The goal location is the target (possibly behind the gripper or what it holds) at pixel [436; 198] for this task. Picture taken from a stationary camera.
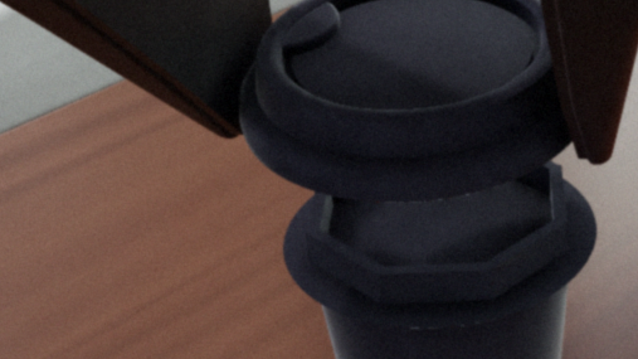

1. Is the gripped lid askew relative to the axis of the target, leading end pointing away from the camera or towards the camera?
Away
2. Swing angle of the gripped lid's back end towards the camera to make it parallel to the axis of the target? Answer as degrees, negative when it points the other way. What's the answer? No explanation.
-3.9
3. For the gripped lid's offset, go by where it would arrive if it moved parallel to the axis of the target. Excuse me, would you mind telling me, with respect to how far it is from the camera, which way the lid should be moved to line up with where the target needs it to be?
Farther from the camera
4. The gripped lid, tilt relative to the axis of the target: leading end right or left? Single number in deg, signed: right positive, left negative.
0.6
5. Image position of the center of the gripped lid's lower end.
(417, 99)
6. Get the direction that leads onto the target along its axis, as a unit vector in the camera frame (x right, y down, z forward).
[0.04, 0.85, 0.53]
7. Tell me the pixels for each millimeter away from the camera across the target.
4.8
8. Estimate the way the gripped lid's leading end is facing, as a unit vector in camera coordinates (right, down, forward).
[0.04, 0.81, 0.58]
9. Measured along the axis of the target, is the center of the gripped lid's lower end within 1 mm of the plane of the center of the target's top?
No
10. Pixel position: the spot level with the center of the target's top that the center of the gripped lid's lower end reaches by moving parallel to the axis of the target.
(428, 219)
